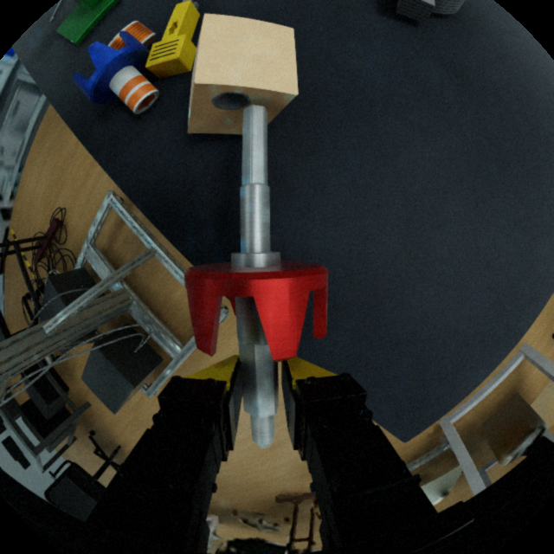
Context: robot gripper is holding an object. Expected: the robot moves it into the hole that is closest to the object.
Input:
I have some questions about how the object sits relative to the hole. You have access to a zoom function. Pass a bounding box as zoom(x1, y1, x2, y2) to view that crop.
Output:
zoom(150, 30, 310, 190)
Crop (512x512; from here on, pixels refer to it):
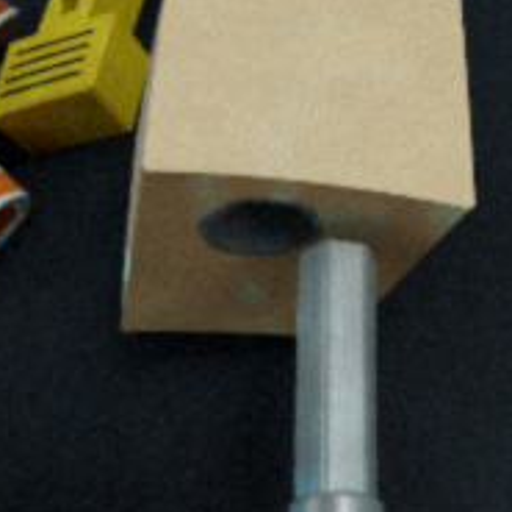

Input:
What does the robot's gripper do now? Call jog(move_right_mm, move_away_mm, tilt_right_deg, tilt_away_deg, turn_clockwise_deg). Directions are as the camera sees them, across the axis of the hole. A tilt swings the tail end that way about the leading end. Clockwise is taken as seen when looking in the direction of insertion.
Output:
jog(-10.8, 0.5, 1, 5, 0)

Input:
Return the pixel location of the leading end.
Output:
[337, 254]

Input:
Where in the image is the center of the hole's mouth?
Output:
[260, 228]

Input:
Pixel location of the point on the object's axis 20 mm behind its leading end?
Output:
[336, 378]

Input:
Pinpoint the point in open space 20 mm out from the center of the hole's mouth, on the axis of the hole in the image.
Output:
[258, 352]

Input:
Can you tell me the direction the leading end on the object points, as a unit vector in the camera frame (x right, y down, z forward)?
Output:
[-0.01, -0.99, -0.13]

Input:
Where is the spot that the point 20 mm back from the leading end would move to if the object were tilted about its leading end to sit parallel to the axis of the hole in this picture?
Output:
[338, 382]

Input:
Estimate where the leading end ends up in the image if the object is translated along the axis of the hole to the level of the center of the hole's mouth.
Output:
[337, 225]
